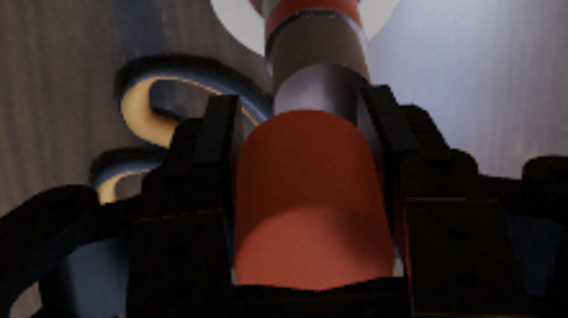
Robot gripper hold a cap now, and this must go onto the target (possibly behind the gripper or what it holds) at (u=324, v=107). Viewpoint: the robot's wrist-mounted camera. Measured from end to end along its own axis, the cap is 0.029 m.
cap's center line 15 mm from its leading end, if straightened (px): (309, 219)
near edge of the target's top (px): (319, 63)
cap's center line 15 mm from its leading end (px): (309, 214)

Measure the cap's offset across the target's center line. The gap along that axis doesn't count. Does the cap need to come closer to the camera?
No.
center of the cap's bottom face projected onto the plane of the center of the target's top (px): (298, 97)
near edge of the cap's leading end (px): (296, 109)

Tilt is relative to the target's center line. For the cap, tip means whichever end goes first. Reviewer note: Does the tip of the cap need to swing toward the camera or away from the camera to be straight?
The tip needs to swing 4° toward the camera.

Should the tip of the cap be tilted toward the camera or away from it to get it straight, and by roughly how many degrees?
Toward the camera, 4°
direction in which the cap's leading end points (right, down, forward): [0.00, -0.44, 0.90]
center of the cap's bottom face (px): (304, 166)
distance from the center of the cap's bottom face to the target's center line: 6.7 mm
